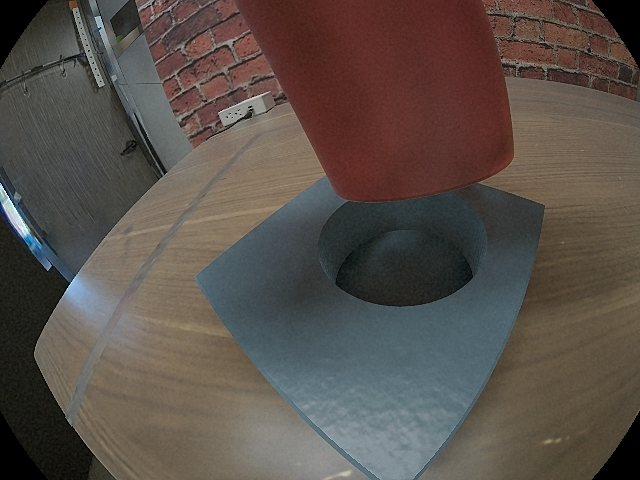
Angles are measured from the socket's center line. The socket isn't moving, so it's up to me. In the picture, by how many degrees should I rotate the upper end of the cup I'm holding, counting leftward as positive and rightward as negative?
-9.7°

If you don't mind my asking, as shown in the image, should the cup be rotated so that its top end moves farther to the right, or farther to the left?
Its top end should move 9.7° farther to the right.

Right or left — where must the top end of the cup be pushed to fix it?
It must be pushed to the right.

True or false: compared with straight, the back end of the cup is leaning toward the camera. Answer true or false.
false

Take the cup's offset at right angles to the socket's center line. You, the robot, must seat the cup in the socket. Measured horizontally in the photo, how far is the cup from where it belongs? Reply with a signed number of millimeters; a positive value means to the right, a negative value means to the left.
+8 mm

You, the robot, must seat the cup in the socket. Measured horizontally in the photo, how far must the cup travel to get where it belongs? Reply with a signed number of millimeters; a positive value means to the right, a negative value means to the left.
-8 mm
